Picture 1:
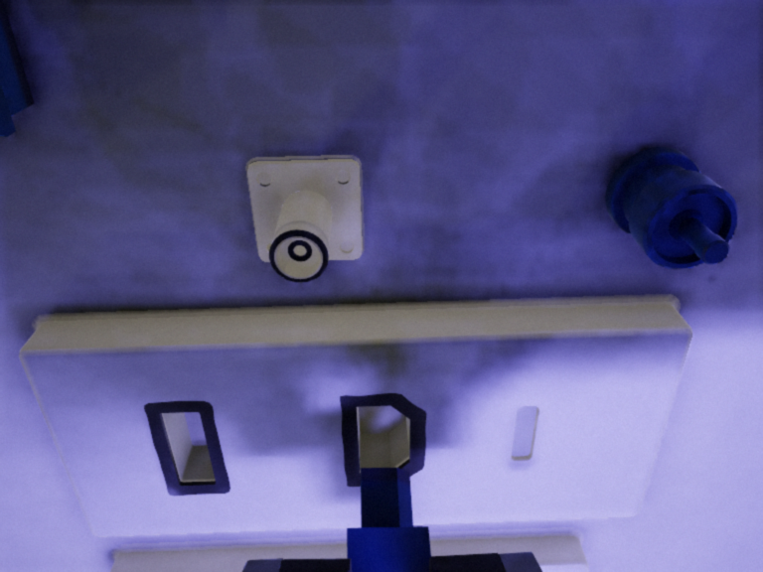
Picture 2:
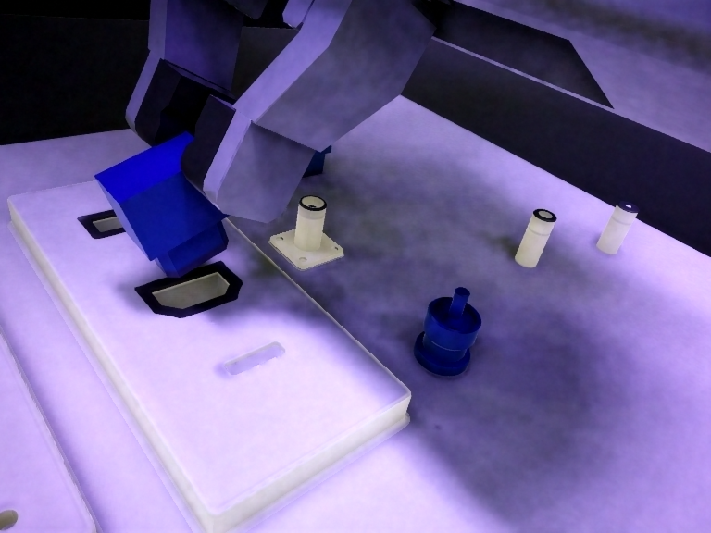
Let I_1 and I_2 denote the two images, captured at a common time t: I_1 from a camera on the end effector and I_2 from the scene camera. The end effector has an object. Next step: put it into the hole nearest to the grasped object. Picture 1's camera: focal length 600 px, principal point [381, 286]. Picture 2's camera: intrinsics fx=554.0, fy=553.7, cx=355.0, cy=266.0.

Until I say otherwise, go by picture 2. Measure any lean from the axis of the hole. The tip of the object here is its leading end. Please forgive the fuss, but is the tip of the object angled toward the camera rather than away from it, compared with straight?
No
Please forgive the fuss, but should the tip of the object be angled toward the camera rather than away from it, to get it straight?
Yes
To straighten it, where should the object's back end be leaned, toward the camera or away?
It should be leaned away from the camera.
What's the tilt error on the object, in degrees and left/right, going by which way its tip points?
17° right
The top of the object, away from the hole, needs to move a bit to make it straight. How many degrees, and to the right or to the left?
17° to the right
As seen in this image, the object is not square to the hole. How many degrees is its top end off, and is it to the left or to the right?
17 degrees, to the left
